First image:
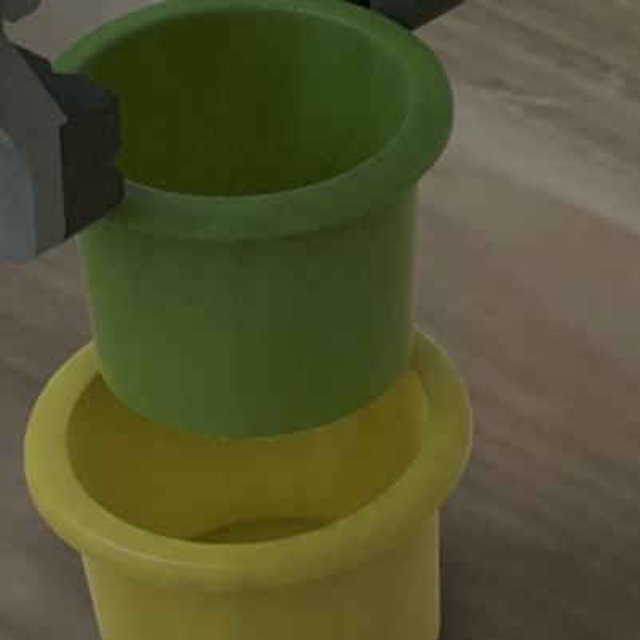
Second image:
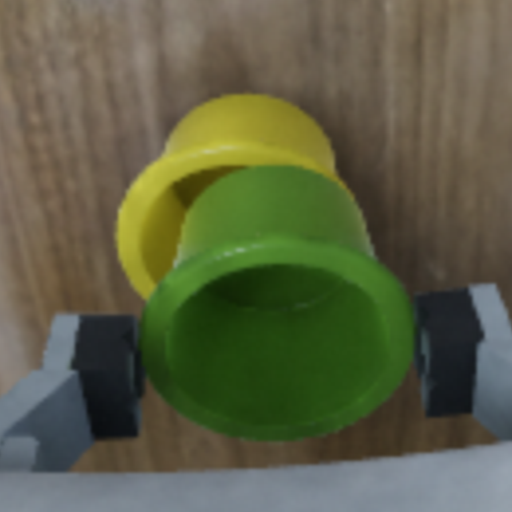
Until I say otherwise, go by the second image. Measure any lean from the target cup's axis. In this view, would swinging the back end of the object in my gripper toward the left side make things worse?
No
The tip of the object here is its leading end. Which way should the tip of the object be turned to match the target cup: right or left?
Right
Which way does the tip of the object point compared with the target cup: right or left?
Left
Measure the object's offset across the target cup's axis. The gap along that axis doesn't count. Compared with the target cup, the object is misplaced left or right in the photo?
Right
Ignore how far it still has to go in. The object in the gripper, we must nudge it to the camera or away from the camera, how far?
Away from the camera, 6.6 mm.
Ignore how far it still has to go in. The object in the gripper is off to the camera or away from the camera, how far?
To the camera, 6.6 mm.
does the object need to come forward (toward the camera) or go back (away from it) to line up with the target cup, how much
back, 6.6 mm
